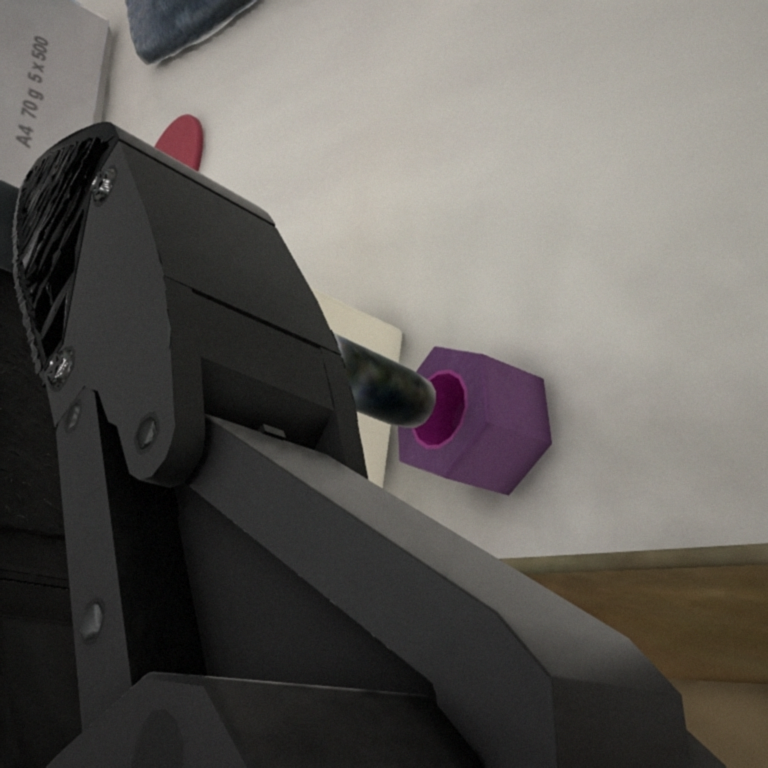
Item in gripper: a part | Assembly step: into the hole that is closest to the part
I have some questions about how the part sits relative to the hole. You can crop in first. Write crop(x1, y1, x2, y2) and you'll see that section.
crop(290, 300, 510, 520)
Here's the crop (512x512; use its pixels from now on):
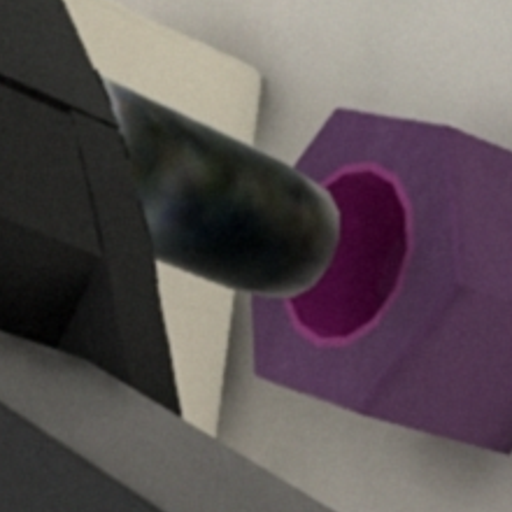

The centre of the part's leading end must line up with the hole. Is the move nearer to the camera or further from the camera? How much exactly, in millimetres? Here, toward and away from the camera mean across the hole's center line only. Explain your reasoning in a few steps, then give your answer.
Leading end at [298, 242], hole at [345, 253]
Gap along the axis ≈ 12.0 mm
Pushed straight in, it lands at [371, 267]
Its miss has a component of 29.4 px nearer to the camera
Scale that way ≈ 5.35 px/mm
Offset = 29.4 / 5.35 = 5.5 mm
So: further, 5.5 mm

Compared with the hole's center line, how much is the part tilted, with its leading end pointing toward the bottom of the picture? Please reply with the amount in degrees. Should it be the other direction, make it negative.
+3

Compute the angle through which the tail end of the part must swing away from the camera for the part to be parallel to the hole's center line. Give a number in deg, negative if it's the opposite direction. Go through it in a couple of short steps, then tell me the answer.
If it were straight, the part would be seen about 51° from end-on
It's seen about 45° from end-on
Its tail end leans 51 - 45 = 6° nearer to the camera, so its leading end points further from the camera
So: +6
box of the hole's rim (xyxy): [288, 170, 406, 337]
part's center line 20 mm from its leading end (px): [180, 191]
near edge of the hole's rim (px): [400, 272]
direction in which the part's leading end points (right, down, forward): [0.67, 0.30, 0.68]
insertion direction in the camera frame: [0.76, 0.26, 0.59]
